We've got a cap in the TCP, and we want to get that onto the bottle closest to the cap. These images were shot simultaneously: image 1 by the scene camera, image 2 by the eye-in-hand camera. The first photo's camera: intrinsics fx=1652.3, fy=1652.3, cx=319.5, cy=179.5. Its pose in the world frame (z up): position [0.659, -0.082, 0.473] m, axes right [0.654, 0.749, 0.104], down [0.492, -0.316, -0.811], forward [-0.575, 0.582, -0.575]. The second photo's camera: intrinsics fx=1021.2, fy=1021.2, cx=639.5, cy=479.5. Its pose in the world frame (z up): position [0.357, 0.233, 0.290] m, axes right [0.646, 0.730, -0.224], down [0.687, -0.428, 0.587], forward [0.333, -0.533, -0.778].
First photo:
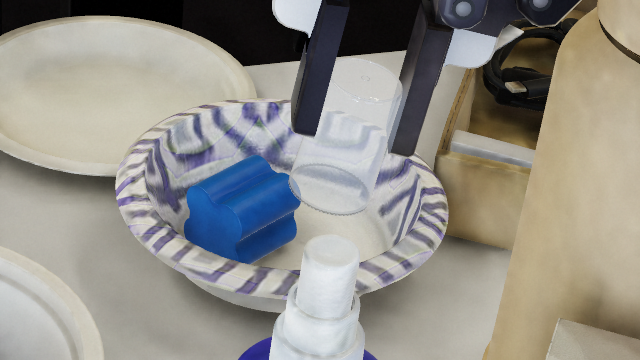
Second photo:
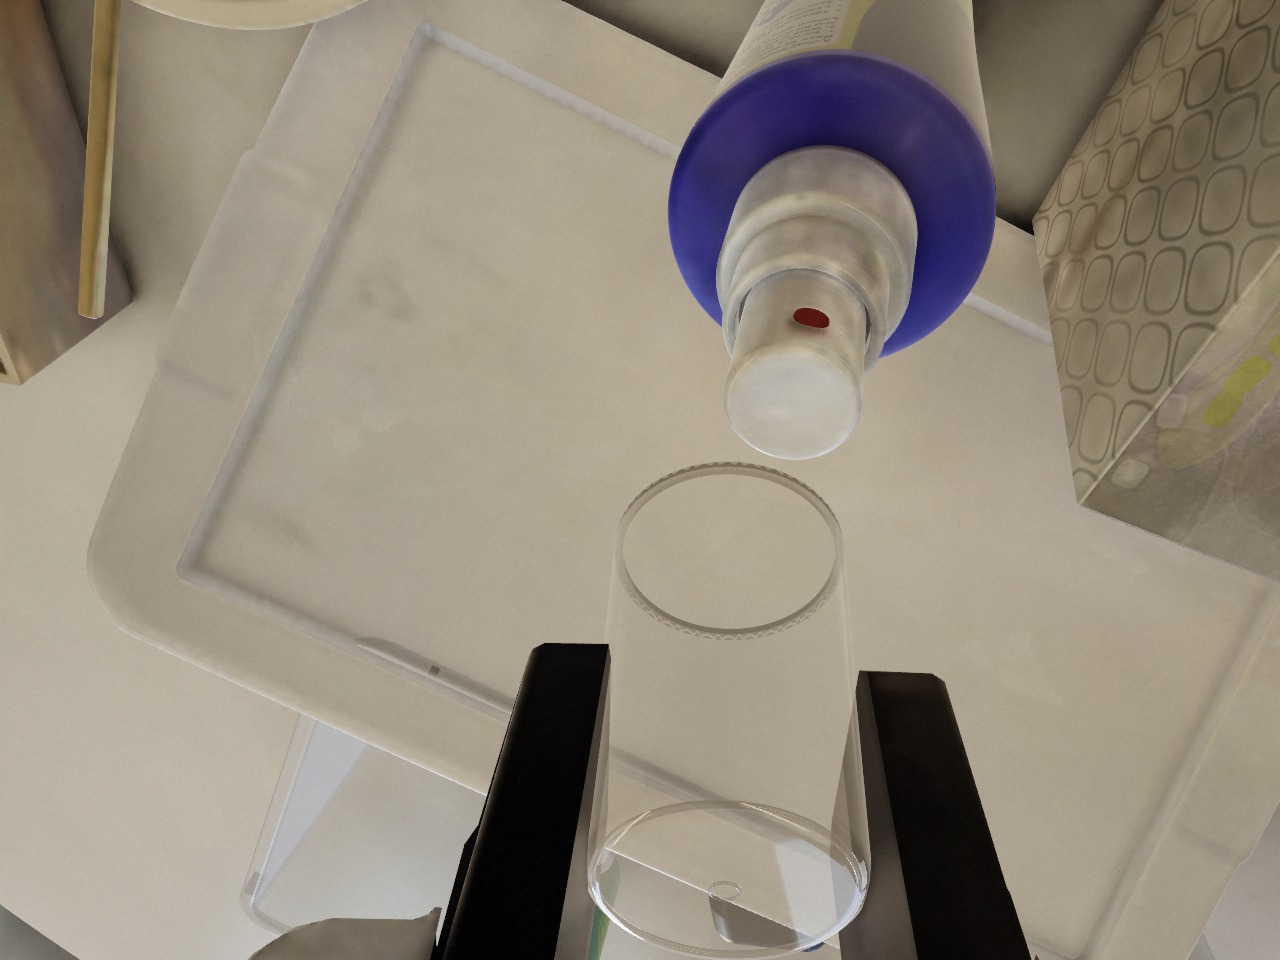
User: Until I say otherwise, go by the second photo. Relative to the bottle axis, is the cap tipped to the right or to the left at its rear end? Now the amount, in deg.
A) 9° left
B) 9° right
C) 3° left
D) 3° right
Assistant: B
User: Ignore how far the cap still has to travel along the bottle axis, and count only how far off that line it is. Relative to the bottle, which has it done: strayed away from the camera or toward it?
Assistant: away
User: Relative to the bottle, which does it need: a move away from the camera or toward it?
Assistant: toward
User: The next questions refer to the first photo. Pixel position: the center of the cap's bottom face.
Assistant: [329, 189]
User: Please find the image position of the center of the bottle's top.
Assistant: [332, 250]
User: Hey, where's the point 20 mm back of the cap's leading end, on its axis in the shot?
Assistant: [348, 130]
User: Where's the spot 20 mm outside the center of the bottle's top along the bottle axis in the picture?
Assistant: [340, 193]
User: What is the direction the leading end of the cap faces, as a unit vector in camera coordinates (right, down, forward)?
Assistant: [-0.25, 0.79, 0.56]
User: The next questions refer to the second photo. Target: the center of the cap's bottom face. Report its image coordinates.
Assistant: [728, 553]
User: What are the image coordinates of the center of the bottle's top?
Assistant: [790, 407]
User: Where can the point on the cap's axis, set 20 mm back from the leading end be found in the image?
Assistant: [726, 708]
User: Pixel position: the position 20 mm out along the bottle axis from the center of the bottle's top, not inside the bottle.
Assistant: [768, 512]
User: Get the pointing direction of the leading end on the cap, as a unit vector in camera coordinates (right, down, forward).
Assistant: [0.08, -0.60, 0.79]
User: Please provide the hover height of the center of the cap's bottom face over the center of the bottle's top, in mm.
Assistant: 23 mm
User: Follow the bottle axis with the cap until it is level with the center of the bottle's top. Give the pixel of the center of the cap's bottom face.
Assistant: [758, 427]
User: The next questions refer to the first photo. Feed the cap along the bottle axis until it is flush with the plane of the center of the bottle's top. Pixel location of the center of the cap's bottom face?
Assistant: [320, 256]
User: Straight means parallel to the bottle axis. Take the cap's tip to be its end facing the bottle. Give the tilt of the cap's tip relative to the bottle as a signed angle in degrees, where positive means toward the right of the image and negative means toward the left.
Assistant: -9°
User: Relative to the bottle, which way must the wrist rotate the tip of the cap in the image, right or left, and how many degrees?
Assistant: Right, 9 degrees
